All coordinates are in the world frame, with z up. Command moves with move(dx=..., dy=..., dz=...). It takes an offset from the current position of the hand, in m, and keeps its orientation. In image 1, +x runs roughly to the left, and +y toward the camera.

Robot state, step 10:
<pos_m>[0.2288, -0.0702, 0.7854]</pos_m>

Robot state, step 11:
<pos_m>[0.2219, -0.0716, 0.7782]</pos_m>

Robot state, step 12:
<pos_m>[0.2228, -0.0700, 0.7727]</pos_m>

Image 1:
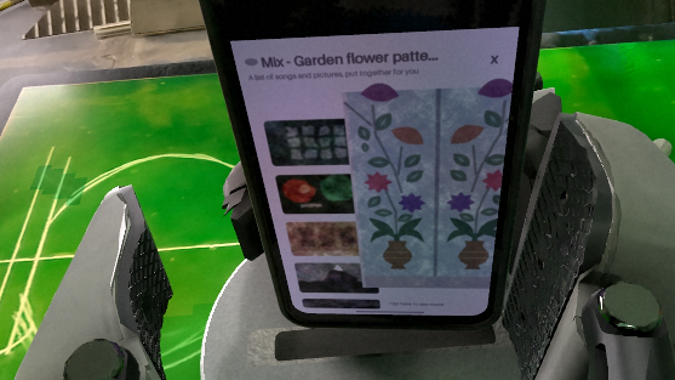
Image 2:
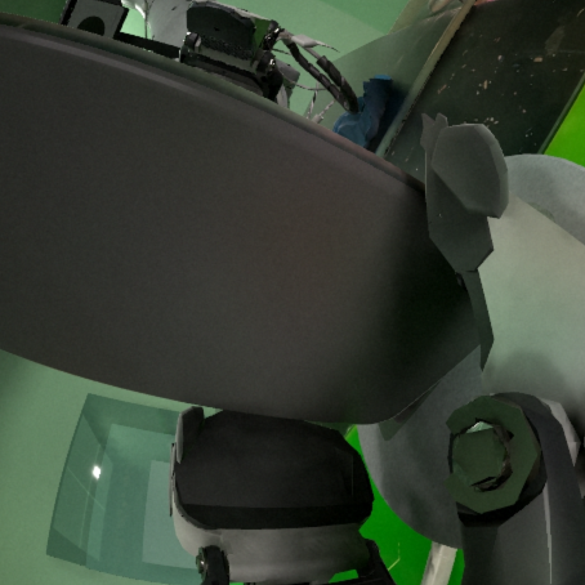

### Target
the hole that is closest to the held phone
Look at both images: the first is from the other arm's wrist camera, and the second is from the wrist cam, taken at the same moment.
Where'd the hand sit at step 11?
[0.2219, -0.0716, 0.7782]
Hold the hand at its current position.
move(dx=0.0000, dy=0.0000, dz=0.0000)
